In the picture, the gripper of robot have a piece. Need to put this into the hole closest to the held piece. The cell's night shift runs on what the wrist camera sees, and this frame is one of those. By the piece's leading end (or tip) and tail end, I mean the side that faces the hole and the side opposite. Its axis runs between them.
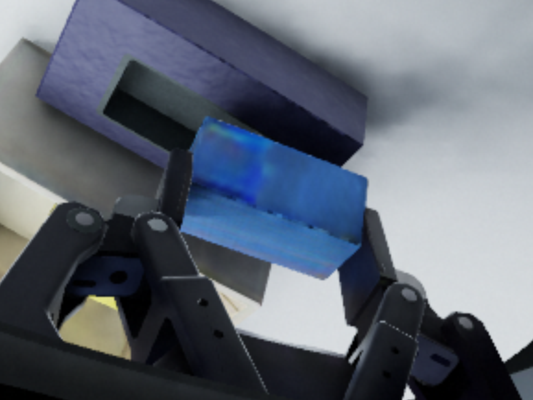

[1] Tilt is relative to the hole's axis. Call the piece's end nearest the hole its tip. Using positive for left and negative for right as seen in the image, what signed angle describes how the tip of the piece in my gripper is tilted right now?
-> 3°
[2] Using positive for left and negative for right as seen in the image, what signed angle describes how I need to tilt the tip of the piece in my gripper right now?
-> -3°
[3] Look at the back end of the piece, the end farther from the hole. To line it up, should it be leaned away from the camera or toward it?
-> Toward it
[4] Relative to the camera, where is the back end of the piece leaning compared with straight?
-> Away from the camera
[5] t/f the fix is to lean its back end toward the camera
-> true
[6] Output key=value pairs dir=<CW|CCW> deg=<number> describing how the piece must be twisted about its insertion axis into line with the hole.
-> dir=CW deg=9
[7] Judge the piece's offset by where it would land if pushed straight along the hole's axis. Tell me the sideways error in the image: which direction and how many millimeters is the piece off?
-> Right, 33.2 mm
